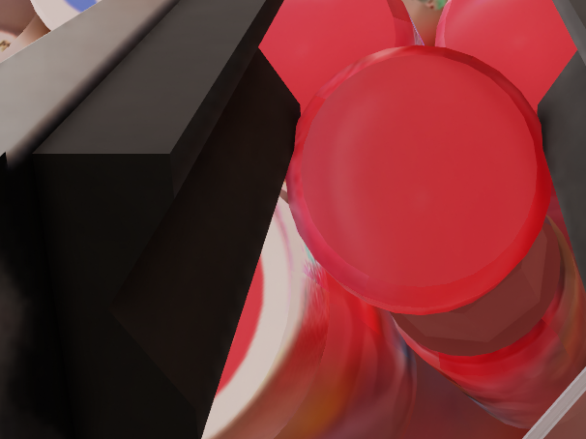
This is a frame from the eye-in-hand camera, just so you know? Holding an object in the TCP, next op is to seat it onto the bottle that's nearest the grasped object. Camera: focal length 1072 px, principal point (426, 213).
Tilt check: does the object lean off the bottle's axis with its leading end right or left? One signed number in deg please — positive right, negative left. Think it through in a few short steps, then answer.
Leading end at (419, 197)
20 mm back along its center line: (419, 167)
If it were straight, that would be at (374, 135)
The difference has a component of 42.7 px right
At about 9.18 px/mm, that's 42.7 / 9.18 = 4.7 mm
Its back end leans asin(4.7 / 20) = 14° that way, so its leading end points left
Final answer: -14

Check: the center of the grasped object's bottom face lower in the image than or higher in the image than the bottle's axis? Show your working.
Leading end at (419, 197), bottle at (441, 227)
Gap along the axis ≈ 6.9 mm
Pushed straight on, it lands at (431, 215)
Its miss has a component of 12.4 px toward the top of the picture
Scale that way ≈ 7.33 px/mm
Offset = 12.4 / 7.33 = 1.7 mm
Final answer: Higher

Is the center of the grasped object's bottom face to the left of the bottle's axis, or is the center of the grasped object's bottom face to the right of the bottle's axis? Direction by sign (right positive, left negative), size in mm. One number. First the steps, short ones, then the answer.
Leading end at (419, 197), bottle at (441, 227)
Gap along the axis ≈ 6.9 mm
Pushed straight on, it lands at (431, 215)
Its miss has a component of 9.7 px left
Scale that way ≈ 7.57 px/mm
Offset = 9.7 / 7.57 = 1.3 mm
Final answer: -1.3

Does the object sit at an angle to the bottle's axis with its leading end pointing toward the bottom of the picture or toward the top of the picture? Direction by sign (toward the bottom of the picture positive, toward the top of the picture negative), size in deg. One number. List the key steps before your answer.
Leading end at (419, 197)
20 mm back along its center line: (419, 167)
If it were straight, that would be at (374, 135)
The difference has a component of 33.1 px toward the bottom of the picture
At about 8.75 px/mm, that's 33.1 / 8.75 = 3.8 mm
Its back end leans asin(3.8 / 20) = 11° that way, so its leading end points toward the top of the picture
Final answer: -11

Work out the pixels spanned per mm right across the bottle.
7.6

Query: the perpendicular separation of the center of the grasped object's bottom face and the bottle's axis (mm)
2.1 mm

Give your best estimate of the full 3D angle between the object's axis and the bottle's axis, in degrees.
17 deg
